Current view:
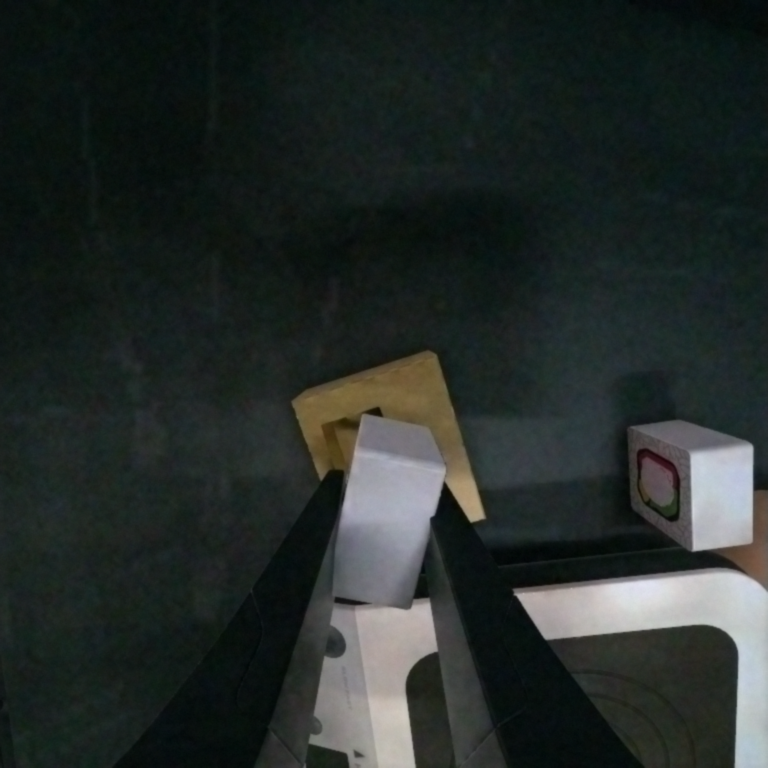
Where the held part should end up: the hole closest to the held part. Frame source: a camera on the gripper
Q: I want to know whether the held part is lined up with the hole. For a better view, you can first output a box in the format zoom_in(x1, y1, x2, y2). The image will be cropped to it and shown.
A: zoom_in(320, 370, 540, 590)
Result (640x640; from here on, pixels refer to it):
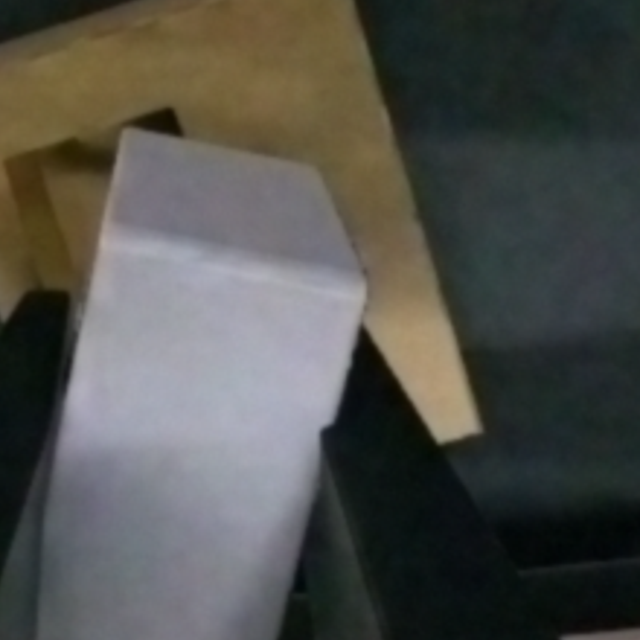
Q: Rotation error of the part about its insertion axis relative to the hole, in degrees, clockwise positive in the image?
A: +30
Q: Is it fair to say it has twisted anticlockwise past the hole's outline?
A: No
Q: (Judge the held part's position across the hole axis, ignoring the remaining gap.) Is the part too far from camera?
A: No
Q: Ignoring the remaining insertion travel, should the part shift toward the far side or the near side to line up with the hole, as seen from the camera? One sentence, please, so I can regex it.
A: It should shift toward the far side.
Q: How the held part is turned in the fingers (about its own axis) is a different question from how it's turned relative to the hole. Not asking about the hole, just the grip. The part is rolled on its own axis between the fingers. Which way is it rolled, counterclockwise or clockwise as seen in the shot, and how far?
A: Clockwise, 12°
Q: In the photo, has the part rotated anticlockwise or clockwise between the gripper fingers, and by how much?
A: It has rotated 12° clockwise between the fingers.
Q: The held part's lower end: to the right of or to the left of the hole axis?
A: right
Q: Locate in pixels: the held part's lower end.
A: [183, 307]
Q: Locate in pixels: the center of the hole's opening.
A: [137, 277]
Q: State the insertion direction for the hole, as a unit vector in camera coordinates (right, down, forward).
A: [0.00, -0.16, 0.99]
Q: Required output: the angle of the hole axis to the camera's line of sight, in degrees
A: 22 deg
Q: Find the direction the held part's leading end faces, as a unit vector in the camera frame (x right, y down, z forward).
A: [-0.01, -0.17, 0.99]
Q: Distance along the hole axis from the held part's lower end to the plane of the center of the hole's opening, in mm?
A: 14.7 mm
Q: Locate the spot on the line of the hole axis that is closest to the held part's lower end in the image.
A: [130, 331]
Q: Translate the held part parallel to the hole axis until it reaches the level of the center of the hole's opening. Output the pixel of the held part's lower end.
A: [184, 256]
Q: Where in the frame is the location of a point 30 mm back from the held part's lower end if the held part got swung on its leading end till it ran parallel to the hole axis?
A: [180, 468]
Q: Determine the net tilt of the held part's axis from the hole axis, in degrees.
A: 1 deg
